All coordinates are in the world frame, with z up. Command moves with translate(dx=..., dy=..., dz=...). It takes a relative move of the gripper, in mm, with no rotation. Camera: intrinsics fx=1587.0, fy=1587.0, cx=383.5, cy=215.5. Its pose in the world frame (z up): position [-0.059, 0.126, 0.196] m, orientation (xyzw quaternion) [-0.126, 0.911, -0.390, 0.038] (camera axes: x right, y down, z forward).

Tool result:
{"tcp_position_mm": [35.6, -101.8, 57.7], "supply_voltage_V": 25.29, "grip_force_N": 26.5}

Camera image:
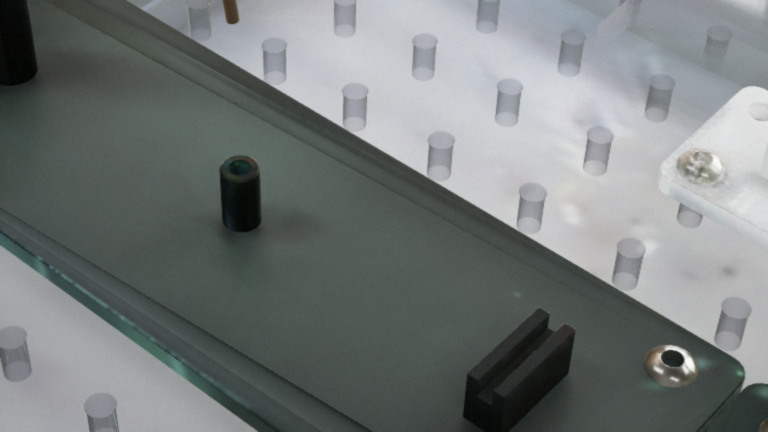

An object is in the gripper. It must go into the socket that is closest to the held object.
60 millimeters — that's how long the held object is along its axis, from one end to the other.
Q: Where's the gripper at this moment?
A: [35.6, -101.8, 57.7]

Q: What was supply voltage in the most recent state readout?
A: 25.29 V

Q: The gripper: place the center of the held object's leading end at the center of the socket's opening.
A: translate(dx=-0.6, dy=1.6, dz=-34.4)
